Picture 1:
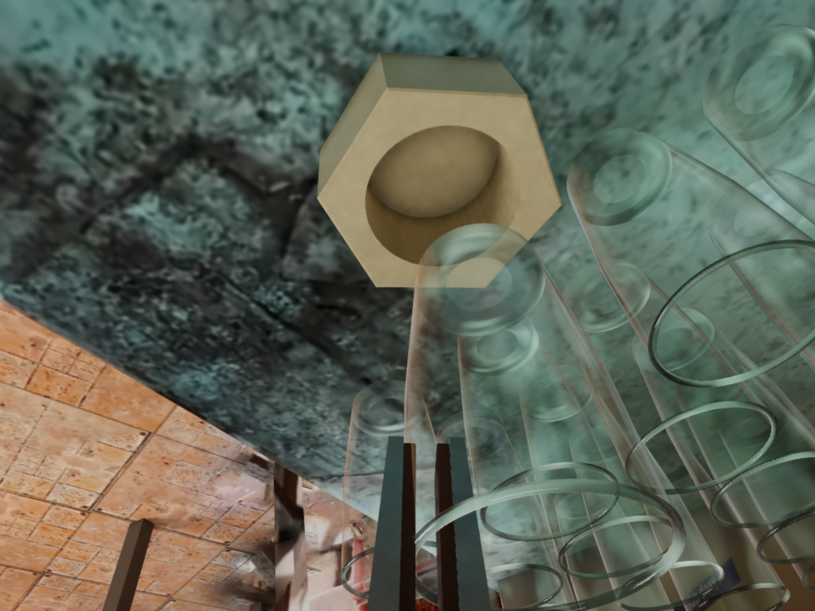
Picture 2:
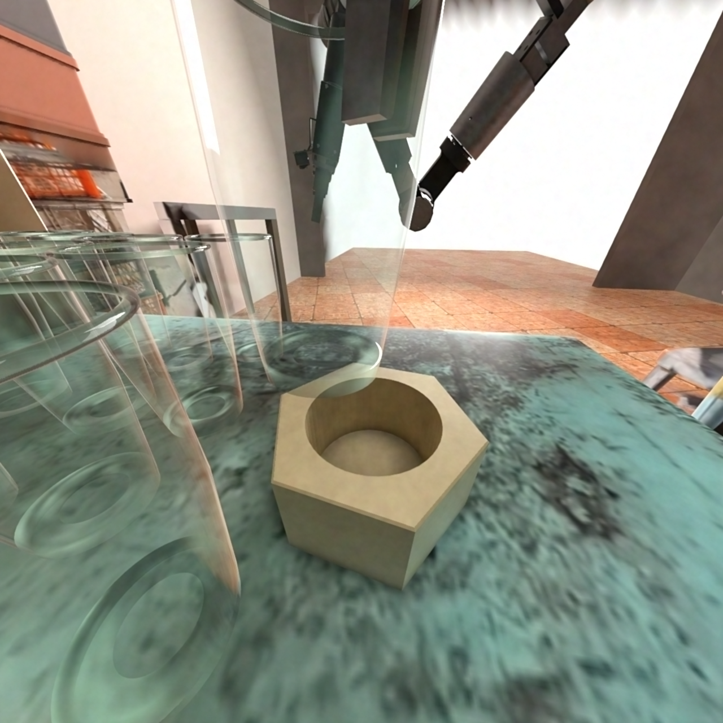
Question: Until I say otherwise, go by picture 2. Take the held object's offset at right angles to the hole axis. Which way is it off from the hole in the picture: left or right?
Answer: Left

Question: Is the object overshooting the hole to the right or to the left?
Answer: left

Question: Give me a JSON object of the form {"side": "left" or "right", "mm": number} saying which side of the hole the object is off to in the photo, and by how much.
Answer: {"side": "left", "mm": 20}

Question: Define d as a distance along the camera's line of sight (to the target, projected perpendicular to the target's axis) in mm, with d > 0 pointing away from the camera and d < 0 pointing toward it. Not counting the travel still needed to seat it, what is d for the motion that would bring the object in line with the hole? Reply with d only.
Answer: -7

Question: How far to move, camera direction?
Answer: 7 mm toward the camera.

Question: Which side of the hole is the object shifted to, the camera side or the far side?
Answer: The far side, 7 mm.

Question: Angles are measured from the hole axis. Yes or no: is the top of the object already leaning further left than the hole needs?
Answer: no

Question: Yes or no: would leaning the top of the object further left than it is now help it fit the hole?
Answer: yes

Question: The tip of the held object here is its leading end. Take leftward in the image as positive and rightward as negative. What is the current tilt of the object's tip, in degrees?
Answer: 2°

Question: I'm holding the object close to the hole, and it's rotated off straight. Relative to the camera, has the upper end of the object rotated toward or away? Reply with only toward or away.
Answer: away

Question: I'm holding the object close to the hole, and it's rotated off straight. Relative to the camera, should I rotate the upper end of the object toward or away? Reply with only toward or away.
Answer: toward

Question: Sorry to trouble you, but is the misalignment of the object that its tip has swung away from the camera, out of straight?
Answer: No
